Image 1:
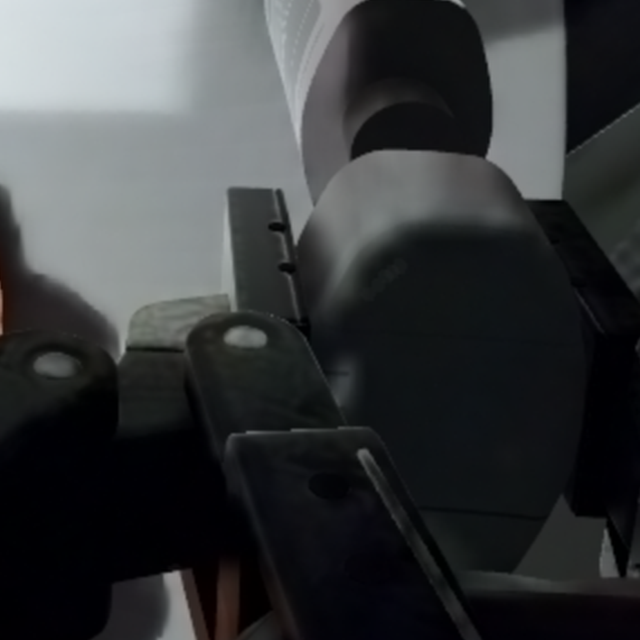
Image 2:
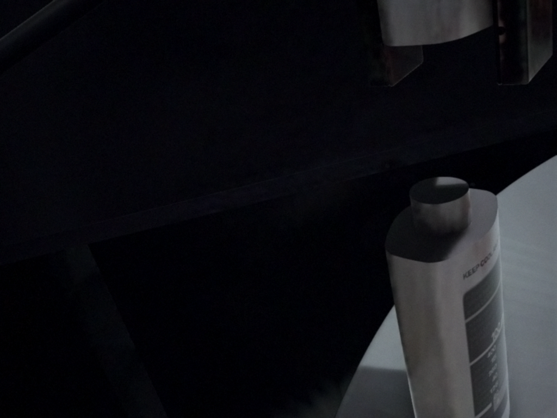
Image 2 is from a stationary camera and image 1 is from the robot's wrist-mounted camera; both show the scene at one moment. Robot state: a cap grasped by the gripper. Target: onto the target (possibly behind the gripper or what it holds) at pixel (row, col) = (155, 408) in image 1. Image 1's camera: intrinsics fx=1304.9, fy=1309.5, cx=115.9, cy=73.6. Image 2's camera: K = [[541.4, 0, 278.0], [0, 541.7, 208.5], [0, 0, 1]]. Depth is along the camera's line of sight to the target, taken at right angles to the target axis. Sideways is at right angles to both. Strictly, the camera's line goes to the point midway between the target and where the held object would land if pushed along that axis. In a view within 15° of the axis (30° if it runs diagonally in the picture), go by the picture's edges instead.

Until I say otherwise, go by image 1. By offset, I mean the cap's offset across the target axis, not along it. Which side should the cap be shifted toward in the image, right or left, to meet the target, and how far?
Right, 8.7 mm
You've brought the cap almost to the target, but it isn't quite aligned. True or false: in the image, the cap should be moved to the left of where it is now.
False
